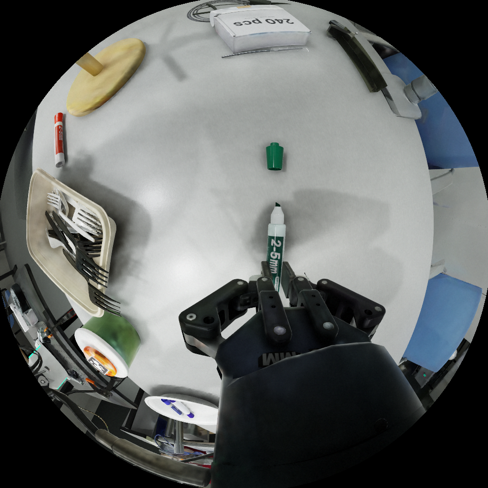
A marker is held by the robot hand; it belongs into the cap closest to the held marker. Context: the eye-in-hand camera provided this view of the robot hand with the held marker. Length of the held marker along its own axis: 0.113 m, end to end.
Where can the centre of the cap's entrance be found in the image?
[274, 169]
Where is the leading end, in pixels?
[277, 202]
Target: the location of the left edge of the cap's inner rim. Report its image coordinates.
[268, 169]
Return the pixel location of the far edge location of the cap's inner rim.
[274, 170]
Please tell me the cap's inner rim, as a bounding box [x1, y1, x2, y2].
[268, 167, 281, 170]
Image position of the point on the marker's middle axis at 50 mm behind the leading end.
[274, 252]
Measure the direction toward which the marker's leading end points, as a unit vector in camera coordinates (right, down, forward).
[0.04, -0.99, -0.13]
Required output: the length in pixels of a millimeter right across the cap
1.0
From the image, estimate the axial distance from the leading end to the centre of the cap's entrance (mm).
34.1 mm
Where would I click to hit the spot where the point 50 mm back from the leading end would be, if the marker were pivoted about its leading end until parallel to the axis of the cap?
[274, 250]
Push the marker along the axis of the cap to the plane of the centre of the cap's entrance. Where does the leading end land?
[277, 168]
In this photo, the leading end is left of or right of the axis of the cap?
Right
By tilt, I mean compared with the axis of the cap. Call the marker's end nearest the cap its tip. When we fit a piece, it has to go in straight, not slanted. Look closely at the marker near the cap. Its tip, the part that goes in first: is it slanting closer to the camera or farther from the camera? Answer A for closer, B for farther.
B
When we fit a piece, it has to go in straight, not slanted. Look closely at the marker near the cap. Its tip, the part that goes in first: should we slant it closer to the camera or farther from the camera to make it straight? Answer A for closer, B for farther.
A
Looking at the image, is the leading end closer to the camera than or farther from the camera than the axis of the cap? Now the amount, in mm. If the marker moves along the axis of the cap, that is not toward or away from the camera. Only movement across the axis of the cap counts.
Unclear from this view: probably between 9.0 mm closer and 13.0 mm farther. A closer look or another angle would help.
